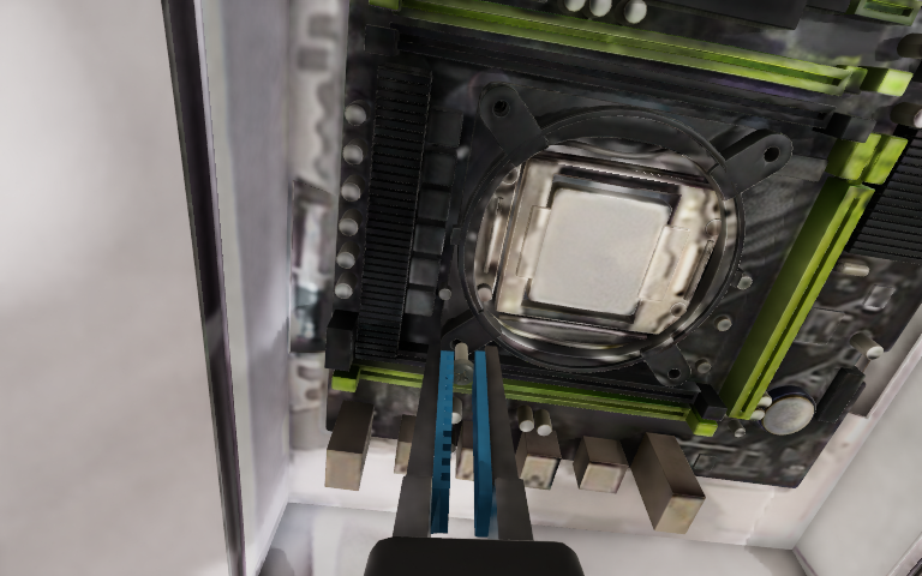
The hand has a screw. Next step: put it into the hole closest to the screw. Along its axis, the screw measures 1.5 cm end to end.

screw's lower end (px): [461, 347]
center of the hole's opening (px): [456, 344]
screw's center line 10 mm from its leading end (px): [461, 365]
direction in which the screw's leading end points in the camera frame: [-0.01, -0.46, 0.89]
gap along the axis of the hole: 10.0 mm
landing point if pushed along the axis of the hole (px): [461, 330]
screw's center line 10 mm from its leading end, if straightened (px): [461, 365]
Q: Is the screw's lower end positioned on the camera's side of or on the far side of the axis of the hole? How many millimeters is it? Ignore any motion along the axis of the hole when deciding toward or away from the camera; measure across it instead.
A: 5.8 mm to the camera's side
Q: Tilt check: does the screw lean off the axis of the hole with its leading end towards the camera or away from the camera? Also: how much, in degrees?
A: 0°
